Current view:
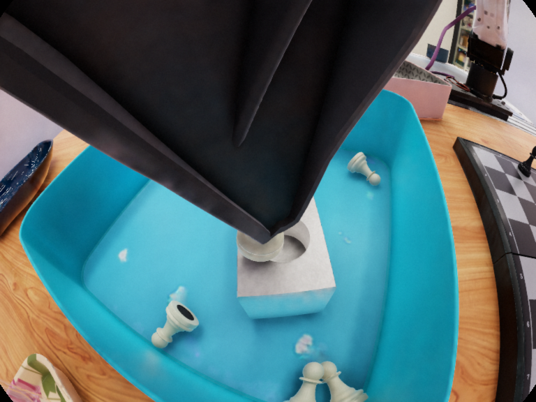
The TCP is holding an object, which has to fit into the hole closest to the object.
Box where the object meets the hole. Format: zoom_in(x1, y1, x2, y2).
zoom_in(160, 190, 350, 380)
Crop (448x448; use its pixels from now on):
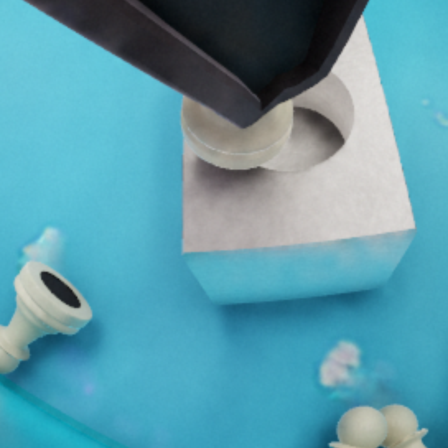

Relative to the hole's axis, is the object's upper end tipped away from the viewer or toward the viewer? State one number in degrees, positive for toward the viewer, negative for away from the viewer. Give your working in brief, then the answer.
If it were straight, the object would be seen about 32° from end-on
It's seen about 37° from end-on
Its upper end leans 37 - 32 = 5° away from the viewer, so its bottom points toward the viewer
So: -5

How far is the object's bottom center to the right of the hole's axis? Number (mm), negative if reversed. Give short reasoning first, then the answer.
Bottom at (236, 124), hole at (287, 111)
Gap along the axis ≈ 4.1 mm
Pushed straight in, it lands at (238, 137)
Its miss has a component of 51.9 px to the left
Scale that way ≈ 6.4 px/mm
Offset = 51.9 / 6.4 = 8.1 mm
So: -8.1

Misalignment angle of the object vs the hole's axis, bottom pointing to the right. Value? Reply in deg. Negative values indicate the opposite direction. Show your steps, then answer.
Bottom at (236, 124)
10 mm back along its center line: (240, 79)
If it were straight, that would be at (228, 84)
The difference has a component of 12.3 px to the right
At about 7.49 px/mm, that's 12.3 / 7.49 = 1.6 mm
Its upper end leans asin(1.6 / 10) = 9° that way, so its bottom points to the left
So: -9

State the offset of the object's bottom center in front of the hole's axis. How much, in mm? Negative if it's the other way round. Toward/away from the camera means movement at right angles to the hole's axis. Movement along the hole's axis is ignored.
+4.0

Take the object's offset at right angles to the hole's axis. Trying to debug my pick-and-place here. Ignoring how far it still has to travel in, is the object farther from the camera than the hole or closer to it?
Closer
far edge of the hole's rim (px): (280, 59)
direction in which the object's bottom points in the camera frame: [-0.09, 0.73, 0.67]
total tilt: 11 deg
